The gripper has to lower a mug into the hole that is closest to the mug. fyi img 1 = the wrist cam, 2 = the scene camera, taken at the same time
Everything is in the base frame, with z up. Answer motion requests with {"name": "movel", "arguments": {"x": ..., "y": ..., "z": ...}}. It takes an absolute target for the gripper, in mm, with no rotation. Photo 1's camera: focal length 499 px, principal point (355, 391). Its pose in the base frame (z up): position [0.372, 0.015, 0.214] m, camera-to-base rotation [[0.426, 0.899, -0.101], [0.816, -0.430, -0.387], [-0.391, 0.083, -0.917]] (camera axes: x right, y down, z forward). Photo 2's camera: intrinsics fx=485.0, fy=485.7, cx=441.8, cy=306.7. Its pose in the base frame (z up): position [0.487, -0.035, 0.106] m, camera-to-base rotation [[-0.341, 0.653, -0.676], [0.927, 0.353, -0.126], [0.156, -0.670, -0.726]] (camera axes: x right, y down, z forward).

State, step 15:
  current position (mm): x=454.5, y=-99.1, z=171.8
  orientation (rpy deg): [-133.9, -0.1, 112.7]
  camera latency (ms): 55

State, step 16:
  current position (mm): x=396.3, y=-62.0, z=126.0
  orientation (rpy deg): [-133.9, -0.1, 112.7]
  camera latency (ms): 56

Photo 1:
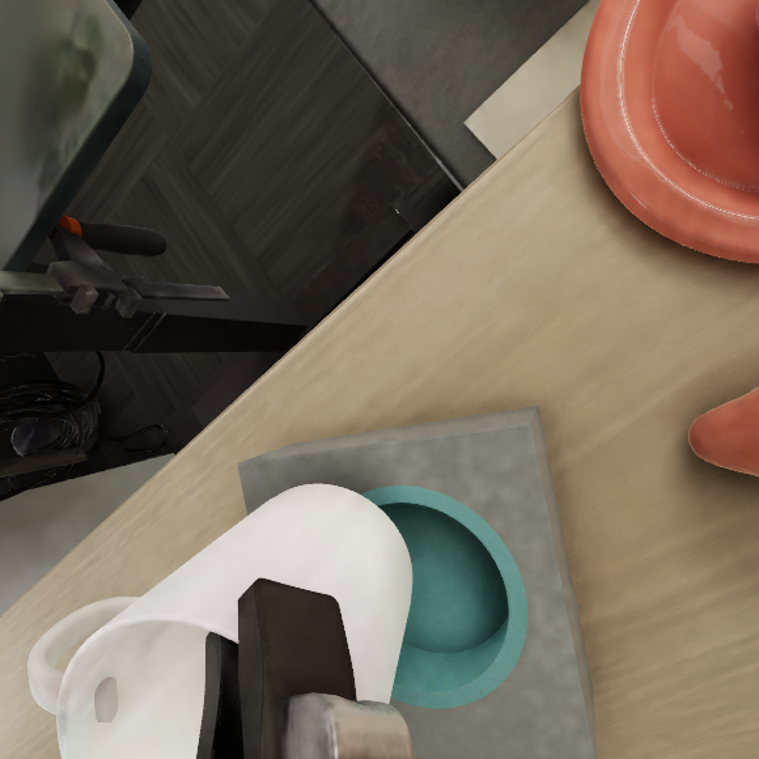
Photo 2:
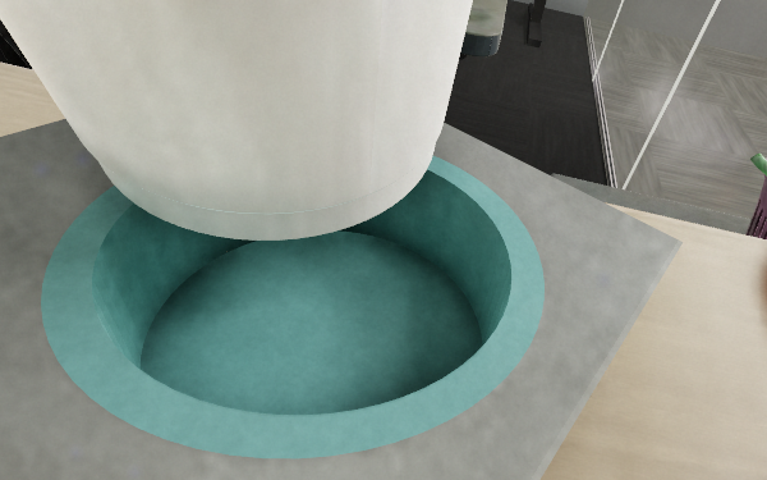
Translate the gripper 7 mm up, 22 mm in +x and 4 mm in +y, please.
{"name": "movel", "arguments": {"x": 418.3, "y": -58.0, "z": 133.0}}

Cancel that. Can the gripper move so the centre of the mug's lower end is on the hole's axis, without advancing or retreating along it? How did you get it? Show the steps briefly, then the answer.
Now at x=396.3, y=-62.0, z=126.0
Move by x=22.0, y=22.3, z=0.0
x: 396.3 + 22.0 = 418.3
y: -62.0 + 22.3 = -39.7
z: 126.0 + 0.0 = 126.0
=> {"name": "movel", "arguments": {"x": 418.3, "y": -39.7, "z": 126.0}}

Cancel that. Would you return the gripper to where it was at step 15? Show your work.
Now at x=396.3, y=-62.0, z=126.0
Move by x=58.2, y=-37.1, z=45.8
x: 396.3 + 58.2 = 454.5
y: -62.0 - 37.1 = -99.1
z: 126.0 + 45.8 = 171.8
=> {"name": "movel", "arguments": {"x": 454.5, "y": -99.1, "z": 171.8}}
